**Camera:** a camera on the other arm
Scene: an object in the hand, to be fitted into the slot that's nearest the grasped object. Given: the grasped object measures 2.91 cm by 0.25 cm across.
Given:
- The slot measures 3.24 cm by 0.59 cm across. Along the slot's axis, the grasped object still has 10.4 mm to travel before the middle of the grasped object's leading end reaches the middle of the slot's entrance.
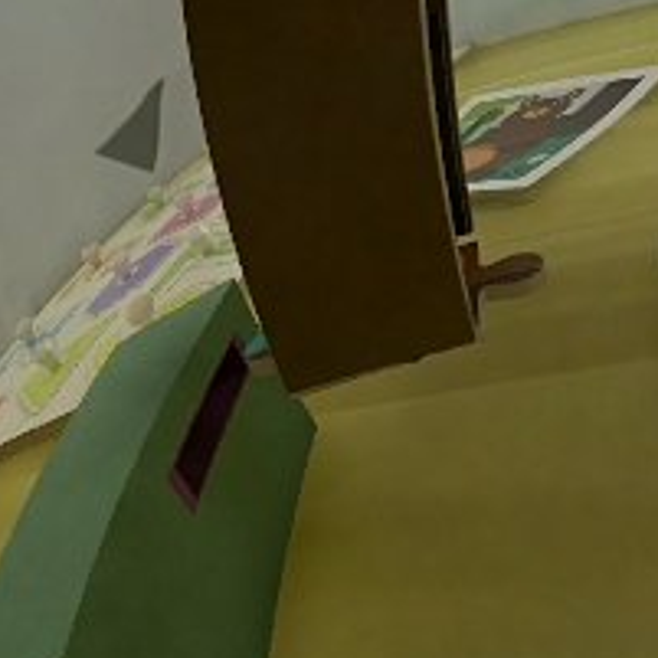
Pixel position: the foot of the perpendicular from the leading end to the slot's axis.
(261, 389)

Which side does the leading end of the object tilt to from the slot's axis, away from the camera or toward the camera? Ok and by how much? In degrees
Toward, 8°

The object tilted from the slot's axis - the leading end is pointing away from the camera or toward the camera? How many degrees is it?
Toward, 8°

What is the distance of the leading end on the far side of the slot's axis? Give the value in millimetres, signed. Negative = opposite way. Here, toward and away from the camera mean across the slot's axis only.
-0.7

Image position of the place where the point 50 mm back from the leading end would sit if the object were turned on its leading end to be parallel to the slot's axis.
(533, 232)

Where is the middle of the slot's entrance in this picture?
(214, 413)

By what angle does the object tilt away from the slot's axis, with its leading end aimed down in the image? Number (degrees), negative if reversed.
-6

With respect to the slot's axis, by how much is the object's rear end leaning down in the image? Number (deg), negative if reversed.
+6

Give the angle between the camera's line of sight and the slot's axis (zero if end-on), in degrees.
56°

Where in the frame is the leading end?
(248, 357)

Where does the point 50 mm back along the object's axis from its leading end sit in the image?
(545, 267)

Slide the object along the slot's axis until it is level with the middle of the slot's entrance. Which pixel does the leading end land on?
(200, 382)
